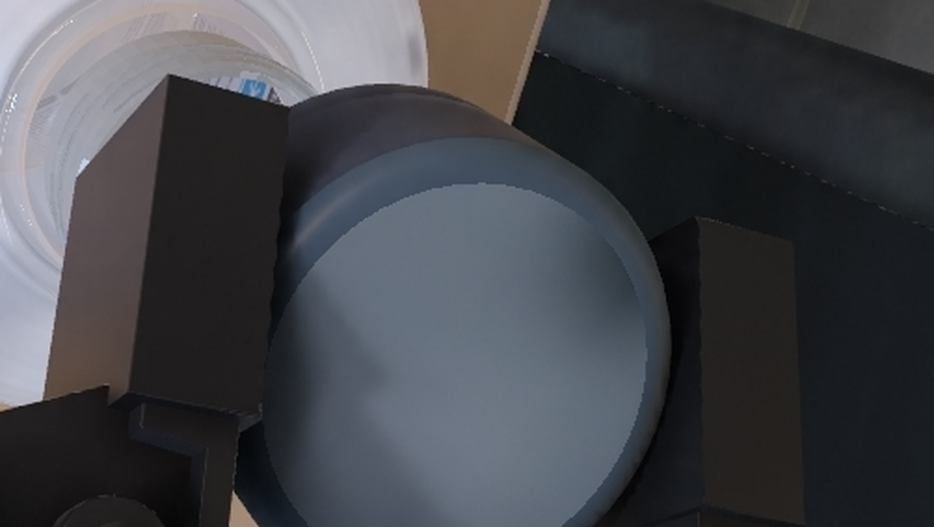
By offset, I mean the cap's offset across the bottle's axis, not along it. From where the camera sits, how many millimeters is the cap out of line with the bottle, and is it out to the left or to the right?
4 mm, to the right
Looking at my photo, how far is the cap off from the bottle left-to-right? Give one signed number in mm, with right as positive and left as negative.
+4 mm
